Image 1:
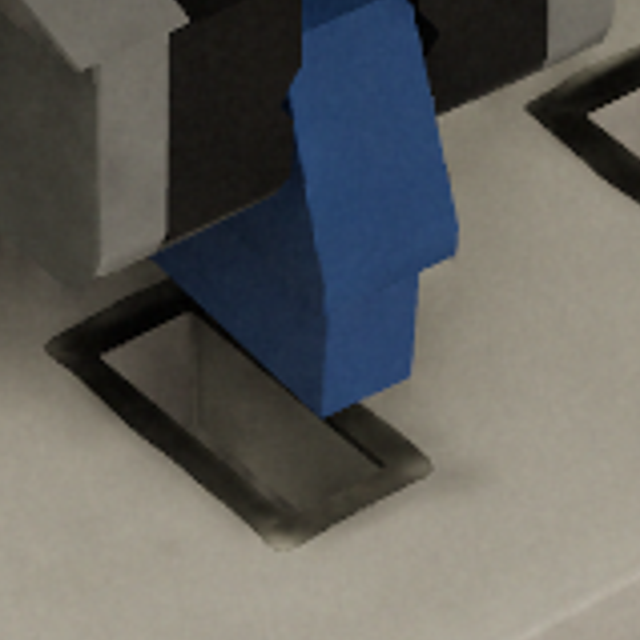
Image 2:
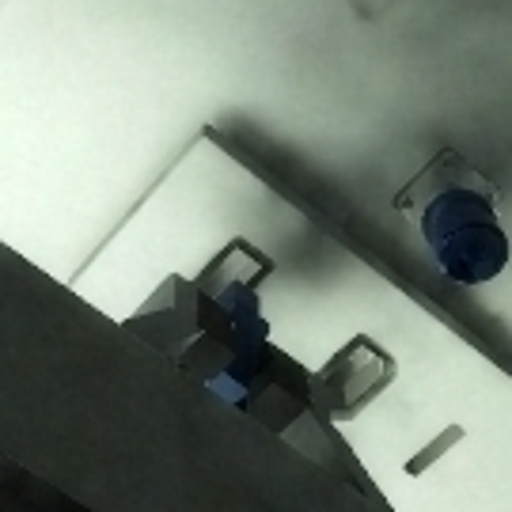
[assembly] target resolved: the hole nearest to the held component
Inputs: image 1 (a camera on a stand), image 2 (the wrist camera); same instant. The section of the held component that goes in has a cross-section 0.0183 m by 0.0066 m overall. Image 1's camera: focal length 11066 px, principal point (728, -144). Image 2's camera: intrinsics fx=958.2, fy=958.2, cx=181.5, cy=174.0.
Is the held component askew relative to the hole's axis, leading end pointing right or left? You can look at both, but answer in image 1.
Left
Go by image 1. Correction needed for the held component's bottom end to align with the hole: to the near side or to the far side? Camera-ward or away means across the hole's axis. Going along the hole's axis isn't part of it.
Far side
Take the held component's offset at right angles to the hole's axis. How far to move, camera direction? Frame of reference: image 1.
0.7 mm away from the camera.
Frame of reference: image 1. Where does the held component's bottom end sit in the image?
(272, 309)
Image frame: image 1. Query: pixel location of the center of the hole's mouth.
(239, 408)
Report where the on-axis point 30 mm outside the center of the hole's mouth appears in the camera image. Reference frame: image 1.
(232, 11)
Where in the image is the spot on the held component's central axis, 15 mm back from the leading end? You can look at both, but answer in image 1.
(284, 116)
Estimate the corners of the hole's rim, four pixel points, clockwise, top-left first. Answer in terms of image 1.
(89, 350), (190, 299), (390, 466), (289, 519)
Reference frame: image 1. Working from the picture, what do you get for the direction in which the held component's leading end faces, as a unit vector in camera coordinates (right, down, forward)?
[-0.07, 0.77, 0.64]
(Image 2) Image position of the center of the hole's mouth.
(221, 286)
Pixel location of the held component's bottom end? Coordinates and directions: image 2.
(219, 314)
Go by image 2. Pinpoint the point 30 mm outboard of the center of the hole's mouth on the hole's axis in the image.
(218, 363)
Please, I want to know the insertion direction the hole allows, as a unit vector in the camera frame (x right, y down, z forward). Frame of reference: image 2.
[0.06, -0.37, 0.93]
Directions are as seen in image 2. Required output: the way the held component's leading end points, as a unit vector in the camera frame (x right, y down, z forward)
[0.07, -0.43, 0.90]
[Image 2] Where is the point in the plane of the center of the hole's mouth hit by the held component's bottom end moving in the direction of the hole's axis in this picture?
(220, 295)
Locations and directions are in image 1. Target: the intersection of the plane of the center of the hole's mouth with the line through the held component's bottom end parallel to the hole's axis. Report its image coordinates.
(274, 415)
